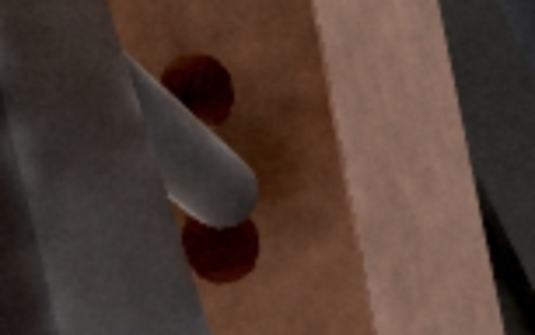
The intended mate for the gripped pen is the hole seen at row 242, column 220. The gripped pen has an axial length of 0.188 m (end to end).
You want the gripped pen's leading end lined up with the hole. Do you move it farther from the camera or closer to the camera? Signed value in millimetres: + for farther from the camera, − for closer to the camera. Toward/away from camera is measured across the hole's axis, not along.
4

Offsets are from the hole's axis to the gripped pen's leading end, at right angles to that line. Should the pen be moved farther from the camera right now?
Yes

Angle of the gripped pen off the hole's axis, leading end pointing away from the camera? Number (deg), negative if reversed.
9

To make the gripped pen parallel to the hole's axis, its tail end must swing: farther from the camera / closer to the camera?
Farther

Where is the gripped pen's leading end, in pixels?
[228, 196]

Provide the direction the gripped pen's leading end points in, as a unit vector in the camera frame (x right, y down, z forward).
[0.39, 0.42, 0.82]

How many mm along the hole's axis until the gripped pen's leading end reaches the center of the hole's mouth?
5 mm

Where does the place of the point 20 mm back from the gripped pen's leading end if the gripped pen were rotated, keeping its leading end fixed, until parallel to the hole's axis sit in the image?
[146, 209]

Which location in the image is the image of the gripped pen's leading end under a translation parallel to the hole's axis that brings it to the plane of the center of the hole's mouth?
[246, 193]
